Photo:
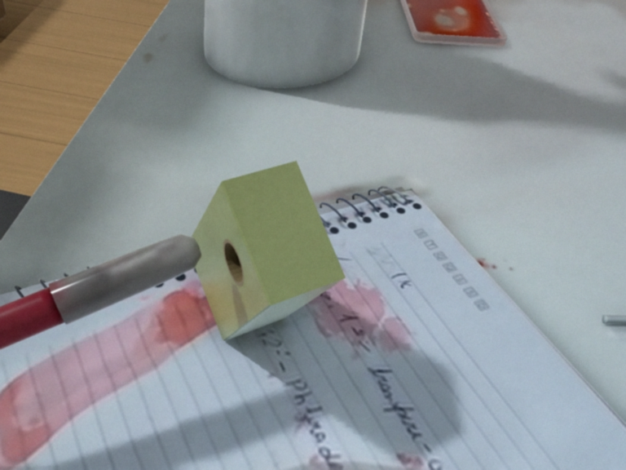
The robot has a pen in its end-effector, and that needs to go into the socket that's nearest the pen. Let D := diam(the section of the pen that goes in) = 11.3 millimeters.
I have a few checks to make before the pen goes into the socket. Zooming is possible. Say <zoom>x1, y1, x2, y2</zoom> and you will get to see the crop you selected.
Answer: <zoom>60, 60, 310, 310</zoom>
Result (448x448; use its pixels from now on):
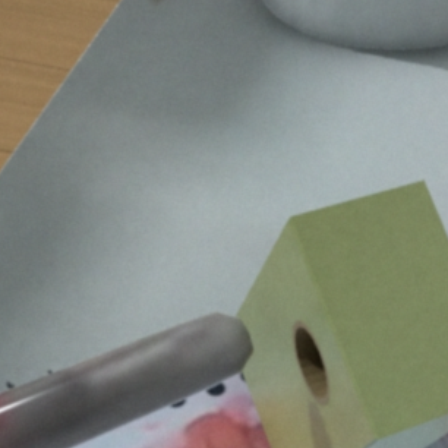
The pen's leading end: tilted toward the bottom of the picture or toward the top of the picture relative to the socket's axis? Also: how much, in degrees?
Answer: Up, 5 degrees
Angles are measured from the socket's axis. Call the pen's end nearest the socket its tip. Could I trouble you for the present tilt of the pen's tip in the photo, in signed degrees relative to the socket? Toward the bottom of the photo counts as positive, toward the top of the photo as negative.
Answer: -5°
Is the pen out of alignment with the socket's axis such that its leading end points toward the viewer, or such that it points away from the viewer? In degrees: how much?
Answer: Toward, 7 degrees
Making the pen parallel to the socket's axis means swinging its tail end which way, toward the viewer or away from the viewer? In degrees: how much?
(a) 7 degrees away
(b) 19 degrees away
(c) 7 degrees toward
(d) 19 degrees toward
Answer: c
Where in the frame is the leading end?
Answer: x=249, y=333
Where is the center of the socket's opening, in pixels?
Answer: x=310, y=363
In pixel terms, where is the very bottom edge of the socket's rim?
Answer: x=322, y=399
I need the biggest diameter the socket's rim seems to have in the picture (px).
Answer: 76 px
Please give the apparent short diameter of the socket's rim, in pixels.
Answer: 23 px
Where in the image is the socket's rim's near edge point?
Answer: x=322, y=360
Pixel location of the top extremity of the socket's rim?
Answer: x=299, y=326
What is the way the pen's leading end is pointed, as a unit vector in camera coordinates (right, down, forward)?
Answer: [0.88, -0.38, 0.30]
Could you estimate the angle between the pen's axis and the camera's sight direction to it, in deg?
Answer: 82 degrees
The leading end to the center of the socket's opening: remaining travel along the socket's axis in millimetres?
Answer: 7.6 mm
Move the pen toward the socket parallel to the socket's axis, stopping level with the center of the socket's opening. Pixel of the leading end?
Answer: x=293, y=319
